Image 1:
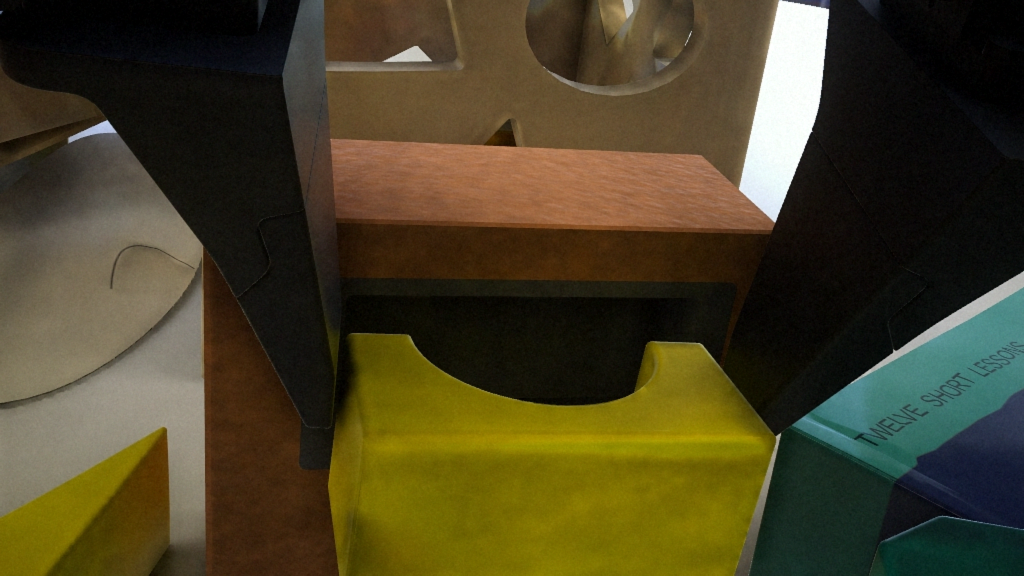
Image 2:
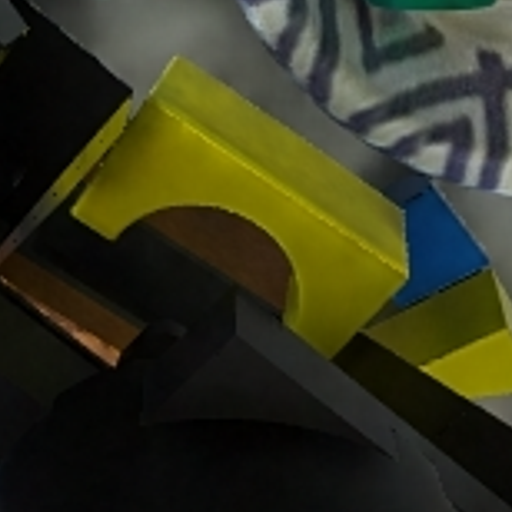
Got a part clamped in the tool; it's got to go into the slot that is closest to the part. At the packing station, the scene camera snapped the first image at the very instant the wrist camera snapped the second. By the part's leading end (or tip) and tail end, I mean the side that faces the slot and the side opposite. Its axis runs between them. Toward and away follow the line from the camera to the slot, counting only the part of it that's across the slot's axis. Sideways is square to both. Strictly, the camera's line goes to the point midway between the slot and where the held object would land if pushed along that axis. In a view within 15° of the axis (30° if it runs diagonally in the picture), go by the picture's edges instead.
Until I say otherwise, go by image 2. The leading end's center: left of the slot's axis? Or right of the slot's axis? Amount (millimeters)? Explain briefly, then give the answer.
Leading end at (207, 262), slot at (170, 289)
Gap along the axis ≈ 10.0 mm
Pushed straight in, it lands at (181, 292)
Its miss has a component of 9.5 px right
Scale that way ≈ 4.61 px/mm
Offset = 9.5 / 4.61 = 2.1 mm
So: right, 2.1 mm
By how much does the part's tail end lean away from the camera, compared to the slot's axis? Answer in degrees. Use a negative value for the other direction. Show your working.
If it were straight, the part would be seen about 61° from end-on
It's seen about 60° from end-on
Its tail end leans 61 - 60 = 1° closer to the camera, so its leading end points farther from the camera
So: -1
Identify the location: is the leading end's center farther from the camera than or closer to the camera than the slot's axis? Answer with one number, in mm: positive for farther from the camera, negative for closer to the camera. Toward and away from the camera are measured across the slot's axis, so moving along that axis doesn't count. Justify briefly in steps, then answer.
Image 2: leading end at (207, 262), slot at (170, 289)
Image 1: leading end at (517, 412), slot at (519, 375)
Let g be the gap along the axis, d the offset away from image 2's camera, and s the offset to the right in image 2
s ≈ 2.1 mm
In image 2 it looks 9.4 mm out along the axis: 0.85 g + 0.53 d = 9.4
In image 1 it looks -2.7 mm across the axis (right is positive): -0.65 d - 0.76 s = -2.7
Solving: g = 10.0 mm, d = 1.7 mm
So: 1.7
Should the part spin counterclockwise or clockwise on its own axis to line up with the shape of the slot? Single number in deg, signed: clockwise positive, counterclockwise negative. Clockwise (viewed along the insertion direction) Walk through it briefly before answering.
Across its leading end, its midline runs from (87, 183) to (320, 336)
Matched to the slot, that would run from (86, 186) to (320, 332)
So it's rolled about 3° clockwise
So: -3
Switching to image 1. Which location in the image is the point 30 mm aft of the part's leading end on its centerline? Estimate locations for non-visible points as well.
(565, 522)
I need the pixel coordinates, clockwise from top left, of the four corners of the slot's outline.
(344, 294), (701, 298), (671, 446), (336, 454)
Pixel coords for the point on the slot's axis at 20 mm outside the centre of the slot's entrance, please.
(545, 439)
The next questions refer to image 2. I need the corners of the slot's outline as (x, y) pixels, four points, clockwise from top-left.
(67, 178), (287, 322), (282, 407), (29, 249)
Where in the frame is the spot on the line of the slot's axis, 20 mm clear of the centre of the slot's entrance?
(224, 226)
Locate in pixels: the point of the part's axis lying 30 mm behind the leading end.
(290, 159)
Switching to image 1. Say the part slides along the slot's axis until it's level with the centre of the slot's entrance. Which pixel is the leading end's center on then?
(505, 381)
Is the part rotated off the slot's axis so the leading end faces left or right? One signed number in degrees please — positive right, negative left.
-1
